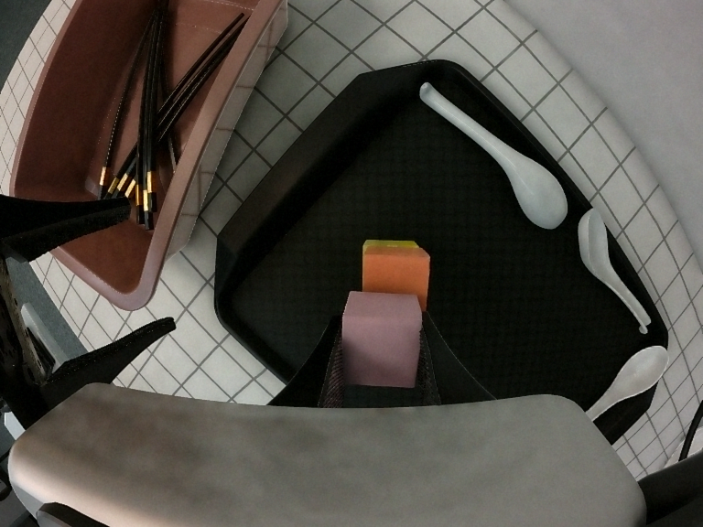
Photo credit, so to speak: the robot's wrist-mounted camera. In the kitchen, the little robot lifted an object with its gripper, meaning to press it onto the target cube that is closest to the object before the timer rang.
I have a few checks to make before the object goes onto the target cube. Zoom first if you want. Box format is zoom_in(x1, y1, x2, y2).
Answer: zoom_in(320, 240, 530, 450)
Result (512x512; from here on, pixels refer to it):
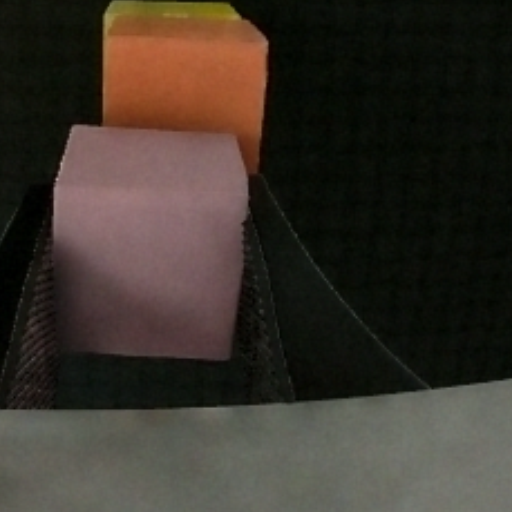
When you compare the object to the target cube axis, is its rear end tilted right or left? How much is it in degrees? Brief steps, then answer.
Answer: Leading end at [148, 203]
30 mm back along its center line: [147, 269]
If it were straight, that would be at [145, 259]
The difference has a component of 1.9 px right
At about 5.57 px/mm, that's 1.9 / 5.57 = 0.3 mm
Its rear end leans asin(0.3 / 30) = 1° that way, so its leading end points left
So: Right, 1°
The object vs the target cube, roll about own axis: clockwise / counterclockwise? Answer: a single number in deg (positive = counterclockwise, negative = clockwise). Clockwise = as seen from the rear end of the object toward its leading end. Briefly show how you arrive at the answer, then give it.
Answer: Across its leading end, its midline runs from [68, 198] to [227, 208]
Matched to the target cube, that would run from [68, 200] to [228, 205]
So it's rolled about 2° clockwise
So: -2
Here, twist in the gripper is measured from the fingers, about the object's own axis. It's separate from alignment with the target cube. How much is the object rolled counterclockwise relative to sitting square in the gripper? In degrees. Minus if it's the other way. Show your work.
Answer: Across its leading end, its midline runs from [68, 198] to [227, 208]
Square in the fingers, that would run from [68, 206] to [228, 200]
So it's rolled about 6° clockwise
So: -6
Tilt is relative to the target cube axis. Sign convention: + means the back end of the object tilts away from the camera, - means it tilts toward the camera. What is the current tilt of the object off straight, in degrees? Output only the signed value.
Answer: +4
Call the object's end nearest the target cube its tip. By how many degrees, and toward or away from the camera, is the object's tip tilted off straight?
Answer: 4 degrees, toward the camera.
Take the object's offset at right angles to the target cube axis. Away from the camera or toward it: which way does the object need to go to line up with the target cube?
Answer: toward
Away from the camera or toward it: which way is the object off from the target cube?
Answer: away
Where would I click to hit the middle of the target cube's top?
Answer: [184, 117]
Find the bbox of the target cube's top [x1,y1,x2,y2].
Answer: [101, 34, 269, 197]
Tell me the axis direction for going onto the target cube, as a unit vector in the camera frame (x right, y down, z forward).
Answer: [0.10, -0.17, 0.98]
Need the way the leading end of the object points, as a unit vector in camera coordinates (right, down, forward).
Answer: [0.09, -0.23, 0.97]
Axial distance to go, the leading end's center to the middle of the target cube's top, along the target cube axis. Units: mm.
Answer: Hard to tell when looking along the axis: roughly 0 to 19 mm. A side view would help.
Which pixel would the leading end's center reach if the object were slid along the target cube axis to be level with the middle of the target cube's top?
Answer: [148, 197]
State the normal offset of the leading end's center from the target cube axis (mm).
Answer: 19.5 mm
